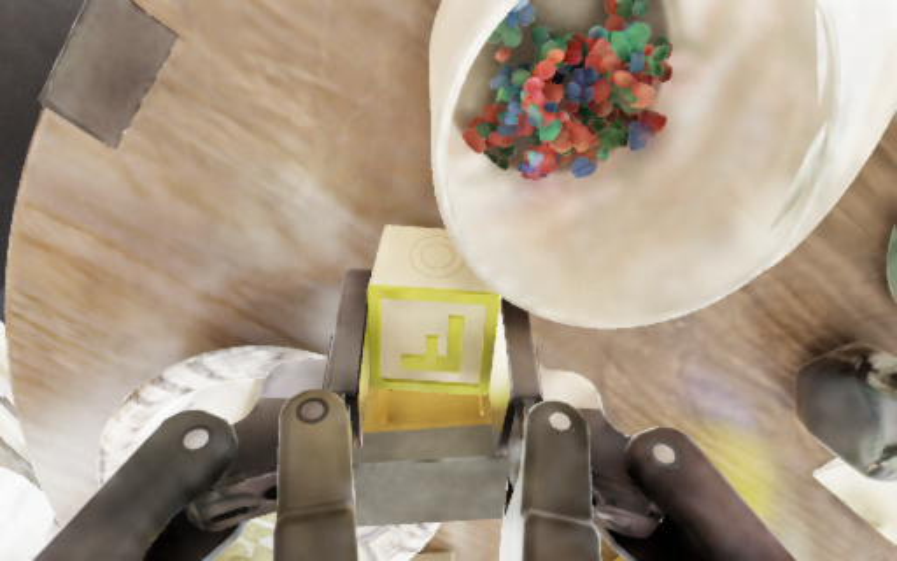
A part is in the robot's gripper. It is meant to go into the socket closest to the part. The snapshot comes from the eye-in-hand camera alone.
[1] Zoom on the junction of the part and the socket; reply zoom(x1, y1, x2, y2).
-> zoom(210, 181, 590, 561)
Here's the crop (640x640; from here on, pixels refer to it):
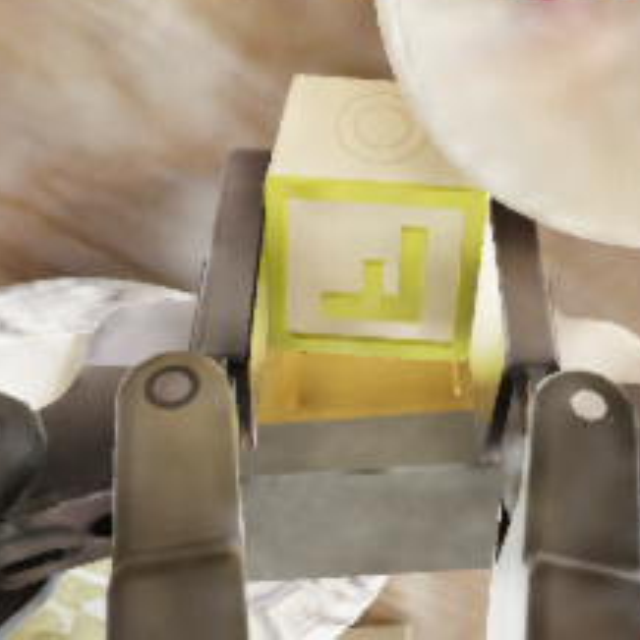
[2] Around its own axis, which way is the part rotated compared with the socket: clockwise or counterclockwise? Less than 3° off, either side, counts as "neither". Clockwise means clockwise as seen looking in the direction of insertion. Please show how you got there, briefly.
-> Across its leading end, its midline runs from (281, 282) to (465, 295)
Matched to the socket, that would run from (281, 284) to (464, 293)
So it's rolled about 2° clockwise
Answer: neither
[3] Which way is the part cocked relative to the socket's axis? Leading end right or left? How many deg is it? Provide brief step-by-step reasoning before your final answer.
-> Leading end at (373, 288)
20 mm back along its center line: (381, 181)
If it were straight, that would be at (361, 181)
The difference has a component of 19.8 px right
At about 6.88 px/mm, that's 19.8 / 6.88 = 2.9 mm
Its tail end leans asin(2.9 / 20) = 8° that way, so its leading end points left
Answer: left, 8°
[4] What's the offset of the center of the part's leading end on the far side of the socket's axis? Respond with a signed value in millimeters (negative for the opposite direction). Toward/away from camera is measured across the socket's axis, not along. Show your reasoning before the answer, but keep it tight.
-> Leading end at (373, 288), socket at (368, 335)
Gap along the axis ≈ 19.3 mm
Pushed straight in, it lands at (383, 379)
Its miss has a component of 45.1 px towards the camera
Scale that way ≈ 4.01 px/mm
Offset = 45.1 / 4.01 = 11.2 mm
Answer: -11.2
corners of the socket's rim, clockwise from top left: (292, 284), (447, 273), (459, 396), (276, 408)
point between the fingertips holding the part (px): (372, 204)
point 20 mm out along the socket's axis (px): (357, 244)
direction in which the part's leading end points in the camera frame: [-0.07, 0.85, 0.52]
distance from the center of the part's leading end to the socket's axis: 11.4 mm
